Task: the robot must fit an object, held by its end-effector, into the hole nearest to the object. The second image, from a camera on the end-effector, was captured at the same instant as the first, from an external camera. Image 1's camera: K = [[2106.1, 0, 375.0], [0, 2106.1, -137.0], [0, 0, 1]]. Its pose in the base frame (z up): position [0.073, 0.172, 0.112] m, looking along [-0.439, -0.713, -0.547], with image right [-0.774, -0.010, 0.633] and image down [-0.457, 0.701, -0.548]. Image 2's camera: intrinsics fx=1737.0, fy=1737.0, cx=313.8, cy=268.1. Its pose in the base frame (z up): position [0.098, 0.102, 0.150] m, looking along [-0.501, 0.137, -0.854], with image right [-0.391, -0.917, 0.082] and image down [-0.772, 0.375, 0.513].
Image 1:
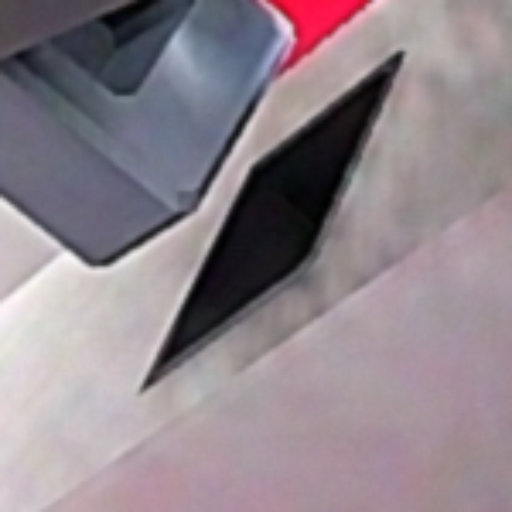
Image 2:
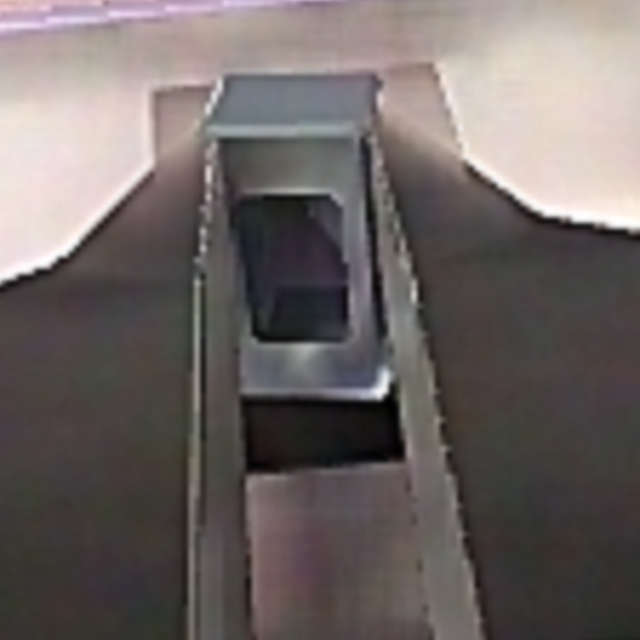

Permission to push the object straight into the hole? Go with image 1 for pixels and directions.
Not yet. Twist the object 13 degrees counterclockwise, as seen from its rear end. Then push it straight in.

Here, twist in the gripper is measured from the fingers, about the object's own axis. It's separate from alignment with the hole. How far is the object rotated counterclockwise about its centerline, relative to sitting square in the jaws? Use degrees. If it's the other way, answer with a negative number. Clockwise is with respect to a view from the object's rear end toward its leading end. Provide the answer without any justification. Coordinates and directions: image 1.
-11

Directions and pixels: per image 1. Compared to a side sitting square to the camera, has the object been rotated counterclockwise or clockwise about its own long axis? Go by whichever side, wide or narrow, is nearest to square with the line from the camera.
Counterclockwise
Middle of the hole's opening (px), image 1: (278, 212)
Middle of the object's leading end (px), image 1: (206, 151)
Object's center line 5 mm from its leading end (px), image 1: (111, 73)
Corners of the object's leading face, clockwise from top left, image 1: (215, 92), (308, 27), (195, 219), (102, 277)
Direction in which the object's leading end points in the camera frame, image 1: [0.74, 0.64, 0.19]
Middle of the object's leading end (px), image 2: (317, 368)
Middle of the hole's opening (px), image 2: (318, 417)
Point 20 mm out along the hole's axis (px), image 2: (297, 154)
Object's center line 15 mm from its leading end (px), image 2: (296, 167)
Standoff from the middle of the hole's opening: 3.9 mm
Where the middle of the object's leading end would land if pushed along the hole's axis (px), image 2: (321, 415)
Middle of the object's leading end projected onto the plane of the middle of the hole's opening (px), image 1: (277, 211)
